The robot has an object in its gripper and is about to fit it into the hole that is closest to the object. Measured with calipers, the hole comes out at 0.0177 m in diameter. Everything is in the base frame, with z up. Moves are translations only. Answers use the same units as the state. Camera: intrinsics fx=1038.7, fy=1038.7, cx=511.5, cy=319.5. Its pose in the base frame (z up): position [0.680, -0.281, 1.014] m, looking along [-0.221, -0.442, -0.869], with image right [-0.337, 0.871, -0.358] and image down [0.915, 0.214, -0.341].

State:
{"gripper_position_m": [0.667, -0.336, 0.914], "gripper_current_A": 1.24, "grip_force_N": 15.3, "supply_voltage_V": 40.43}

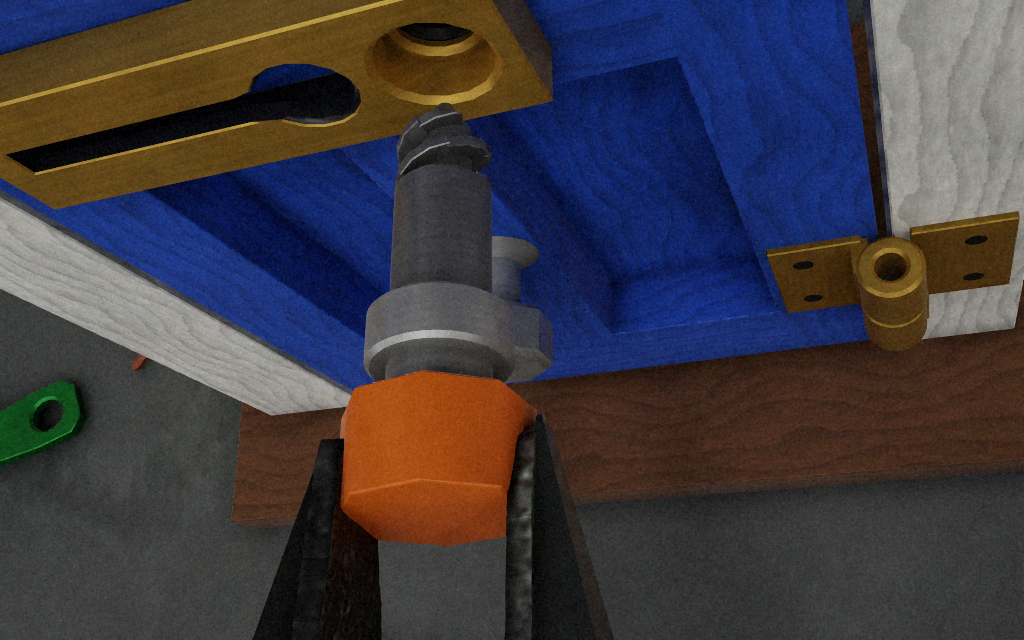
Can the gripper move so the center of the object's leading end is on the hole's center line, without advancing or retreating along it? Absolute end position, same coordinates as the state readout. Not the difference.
[0.669, -0.341, 0.906]
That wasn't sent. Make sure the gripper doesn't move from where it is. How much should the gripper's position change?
[0.000, 0.000, 0.000]
